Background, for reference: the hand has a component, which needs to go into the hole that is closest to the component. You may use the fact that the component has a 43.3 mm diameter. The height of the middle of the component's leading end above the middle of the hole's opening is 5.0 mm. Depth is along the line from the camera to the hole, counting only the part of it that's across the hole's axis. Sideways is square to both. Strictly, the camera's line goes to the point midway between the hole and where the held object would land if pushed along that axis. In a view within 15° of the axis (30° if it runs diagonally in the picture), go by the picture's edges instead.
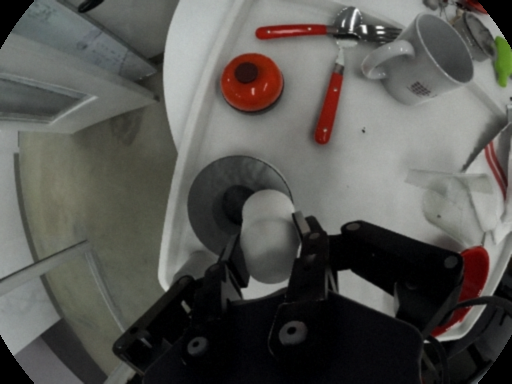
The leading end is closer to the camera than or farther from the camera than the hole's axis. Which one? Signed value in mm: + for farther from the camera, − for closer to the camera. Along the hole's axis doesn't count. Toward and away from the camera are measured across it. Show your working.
Leading end at [268, 213], hole at [237, 211]
Gap along the axis ≈ 5.0 mm
Pushed straight in, it lands at [268, 212]
Its miss has a component of 15.5 px closer to the camera
Scale that way ≈ 1.11 px/mm
Offset = 15.5 / 1.11 = 14.0 mm
So: -14.0
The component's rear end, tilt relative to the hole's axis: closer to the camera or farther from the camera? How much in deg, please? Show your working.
Leading end at [268, 213]
50 mm back along its center line: [270, 248]
If it were straight, that would be at [262, 234]
The difference has a component of 9.3 px farther from the camera
At about 1.55 px/mm, that's 9.3 / 1.55 = 6.0 mm
Its rear end leans asin(6.0 / 50) = 7° that way, so its leading end points closer to the camera
So: Farther, 7°
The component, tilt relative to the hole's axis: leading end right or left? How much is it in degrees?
Left, 10°
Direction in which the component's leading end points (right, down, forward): [0.03, -0.33, 0.94]
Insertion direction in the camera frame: [0.13, -0.14, 0.98]
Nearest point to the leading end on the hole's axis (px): [236, 213]
